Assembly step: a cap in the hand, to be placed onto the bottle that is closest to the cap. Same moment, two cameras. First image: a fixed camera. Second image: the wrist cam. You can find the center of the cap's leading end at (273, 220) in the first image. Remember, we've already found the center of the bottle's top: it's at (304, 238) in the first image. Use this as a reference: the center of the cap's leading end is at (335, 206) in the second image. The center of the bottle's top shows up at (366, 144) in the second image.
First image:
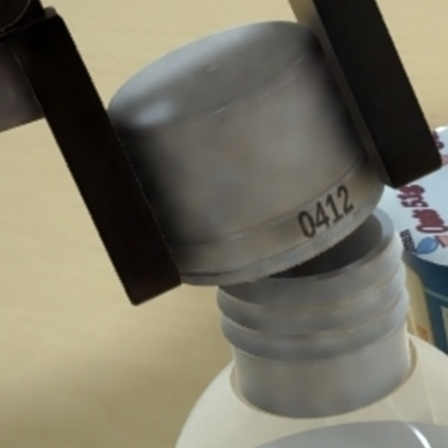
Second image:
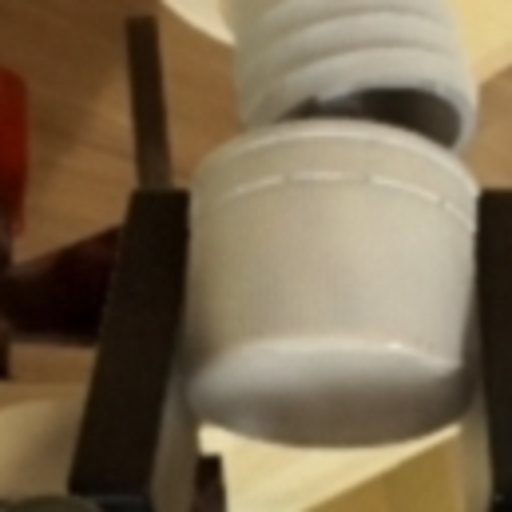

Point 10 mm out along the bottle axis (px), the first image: (294, 174)
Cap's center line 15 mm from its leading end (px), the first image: (232, 125)
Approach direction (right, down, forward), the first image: [0.09, 0.89, 0.45]
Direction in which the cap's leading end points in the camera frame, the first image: [0.31, 0.85, 0.42]
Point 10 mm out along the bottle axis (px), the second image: (384, 224)
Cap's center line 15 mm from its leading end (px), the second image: (331, 329)
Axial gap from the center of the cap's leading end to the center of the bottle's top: 5.4 mm
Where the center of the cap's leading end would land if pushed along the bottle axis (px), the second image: (326, 164)
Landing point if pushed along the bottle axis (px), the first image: (278, 255)

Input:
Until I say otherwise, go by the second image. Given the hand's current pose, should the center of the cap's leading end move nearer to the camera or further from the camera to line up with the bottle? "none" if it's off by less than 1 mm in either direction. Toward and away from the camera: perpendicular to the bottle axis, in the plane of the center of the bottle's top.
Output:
Nearer

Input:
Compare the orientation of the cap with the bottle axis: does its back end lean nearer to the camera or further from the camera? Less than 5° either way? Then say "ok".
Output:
Nearer

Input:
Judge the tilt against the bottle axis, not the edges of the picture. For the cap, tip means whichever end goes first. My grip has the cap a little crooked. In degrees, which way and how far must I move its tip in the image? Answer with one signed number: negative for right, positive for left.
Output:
11°

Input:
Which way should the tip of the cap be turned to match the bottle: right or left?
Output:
Left

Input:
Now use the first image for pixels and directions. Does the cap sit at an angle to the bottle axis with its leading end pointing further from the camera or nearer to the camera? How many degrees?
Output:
3° nearer

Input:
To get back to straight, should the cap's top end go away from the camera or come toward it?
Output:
Toward

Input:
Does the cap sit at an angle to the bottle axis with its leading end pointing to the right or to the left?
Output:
Right
